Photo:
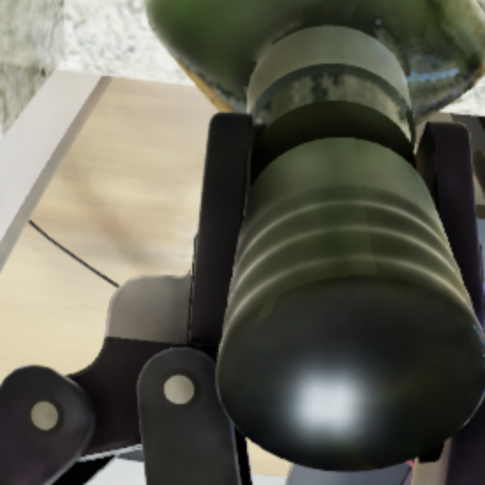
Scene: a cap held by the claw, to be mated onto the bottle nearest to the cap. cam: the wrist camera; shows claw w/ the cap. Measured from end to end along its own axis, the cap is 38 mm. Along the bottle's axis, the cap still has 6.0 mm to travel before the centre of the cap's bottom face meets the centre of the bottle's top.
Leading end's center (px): [339, 226]
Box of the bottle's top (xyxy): [248, 100, 417, 239]
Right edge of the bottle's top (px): [417, 168]
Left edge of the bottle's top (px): [248, 179]
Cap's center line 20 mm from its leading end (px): [346, 299]
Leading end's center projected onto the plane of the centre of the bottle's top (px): [337, 204]
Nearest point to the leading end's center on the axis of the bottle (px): [334, 196]
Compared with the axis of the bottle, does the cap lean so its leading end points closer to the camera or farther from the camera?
Farther
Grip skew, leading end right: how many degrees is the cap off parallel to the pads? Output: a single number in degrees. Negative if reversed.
0
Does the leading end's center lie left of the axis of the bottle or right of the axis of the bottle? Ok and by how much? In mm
0.4 mm right
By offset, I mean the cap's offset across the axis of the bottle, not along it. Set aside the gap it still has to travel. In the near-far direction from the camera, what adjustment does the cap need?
Move it nearer the camera.
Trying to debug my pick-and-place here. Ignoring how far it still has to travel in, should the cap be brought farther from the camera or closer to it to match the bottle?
Closer
